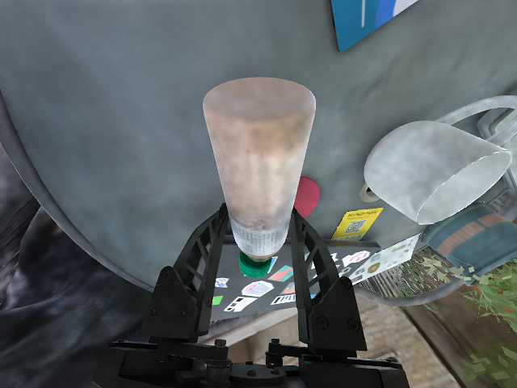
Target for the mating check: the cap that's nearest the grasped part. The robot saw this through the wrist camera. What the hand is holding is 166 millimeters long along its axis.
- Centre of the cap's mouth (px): [255, 255]
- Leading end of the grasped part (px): [260, 247]
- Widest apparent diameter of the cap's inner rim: 27 px
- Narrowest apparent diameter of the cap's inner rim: 22 px
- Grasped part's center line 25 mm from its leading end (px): [260, 237]
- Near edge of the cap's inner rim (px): [254, 267]
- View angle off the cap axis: 41 degrees
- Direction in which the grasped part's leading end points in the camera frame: [0.01, 0.65, 0.76]
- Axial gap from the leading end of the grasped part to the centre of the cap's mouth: 19.6 mm
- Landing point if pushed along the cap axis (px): [258, 258]

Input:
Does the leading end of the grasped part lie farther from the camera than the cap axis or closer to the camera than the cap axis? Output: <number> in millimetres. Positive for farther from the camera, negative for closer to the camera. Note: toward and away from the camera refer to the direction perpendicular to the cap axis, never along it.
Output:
-4.1

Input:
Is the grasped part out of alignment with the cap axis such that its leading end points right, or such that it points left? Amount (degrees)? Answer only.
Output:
4 degrees right

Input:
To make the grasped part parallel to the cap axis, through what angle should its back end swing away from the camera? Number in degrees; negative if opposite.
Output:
20

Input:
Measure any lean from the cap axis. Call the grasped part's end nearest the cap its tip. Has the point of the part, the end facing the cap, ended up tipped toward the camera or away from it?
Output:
Away from it
